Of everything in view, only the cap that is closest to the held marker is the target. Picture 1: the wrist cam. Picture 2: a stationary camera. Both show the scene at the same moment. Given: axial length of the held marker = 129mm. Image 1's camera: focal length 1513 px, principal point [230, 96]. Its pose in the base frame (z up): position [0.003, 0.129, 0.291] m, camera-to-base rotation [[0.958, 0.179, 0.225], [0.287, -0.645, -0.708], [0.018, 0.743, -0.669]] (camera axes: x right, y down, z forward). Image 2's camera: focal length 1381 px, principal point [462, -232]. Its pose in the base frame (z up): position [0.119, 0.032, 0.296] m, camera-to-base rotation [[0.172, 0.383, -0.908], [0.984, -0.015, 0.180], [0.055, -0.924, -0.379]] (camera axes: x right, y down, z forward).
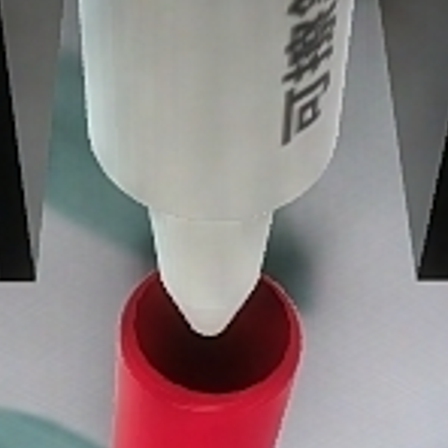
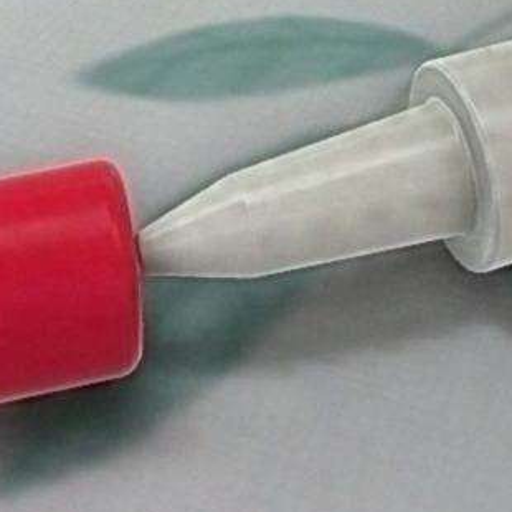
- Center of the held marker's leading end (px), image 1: [208, 321]
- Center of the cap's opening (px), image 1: [212, 325]
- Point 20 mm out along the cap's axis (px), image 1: [238, 176]
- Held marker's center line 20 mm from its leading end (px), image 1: [212, 175]
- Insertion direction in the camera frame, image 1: [-0.10, 0.67, 0.74]
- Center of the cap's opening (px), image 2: [128, 261]
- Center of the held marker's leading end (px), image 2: [137, 254]
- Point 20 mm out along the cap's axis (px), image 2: [381, 209]
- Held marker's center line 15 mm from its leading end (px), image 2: [324, 201]
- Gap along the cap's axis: 0.7 mm
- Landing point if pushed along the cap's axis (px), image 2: [127, 256]
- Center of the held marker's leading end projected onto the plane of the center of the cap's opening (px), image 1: [207, 326]
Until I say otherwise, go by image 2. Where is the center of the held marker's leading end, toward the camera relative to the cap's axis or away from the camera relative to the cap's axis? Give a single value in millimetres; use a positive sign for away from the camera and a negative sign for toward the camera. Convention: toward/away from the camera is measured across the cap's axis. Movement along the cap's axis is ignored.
0.2
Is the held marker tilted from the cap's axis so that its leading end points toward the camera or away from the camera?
Toward
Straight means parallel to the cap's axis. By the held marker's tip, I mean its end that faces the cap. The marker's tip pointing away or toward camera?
toward
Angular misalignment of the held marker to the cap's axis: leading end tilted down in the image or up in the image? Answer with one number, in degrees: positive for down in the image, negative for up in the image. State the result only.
4
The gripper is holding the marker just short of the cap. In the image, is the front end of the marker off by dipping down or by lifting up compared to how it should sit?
down
